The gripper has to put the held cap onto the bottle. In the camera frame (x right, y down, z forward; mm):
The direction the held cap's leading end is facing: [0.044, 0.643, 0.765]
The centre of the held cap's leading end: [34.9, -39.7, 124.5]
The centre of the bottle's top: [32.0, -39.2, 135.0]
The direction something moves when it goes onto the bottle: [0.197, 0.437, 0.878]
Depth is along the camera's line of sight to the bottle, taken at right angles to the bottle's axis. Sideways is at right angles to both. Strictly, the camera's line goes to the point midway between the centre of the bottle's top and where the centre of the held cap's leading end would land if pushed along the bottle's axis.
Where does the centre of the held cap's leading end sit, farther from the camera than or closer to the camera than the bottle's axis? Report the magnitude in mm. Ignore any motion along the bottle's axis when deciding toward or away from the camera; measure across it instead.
closer, 3.5 mm

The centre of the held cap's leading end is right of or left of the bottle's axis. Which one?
right

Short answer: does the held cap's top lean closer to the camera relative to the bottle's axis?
no

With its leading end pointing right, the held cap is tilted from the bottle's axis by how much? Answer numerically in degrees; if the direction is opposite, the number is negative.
-6
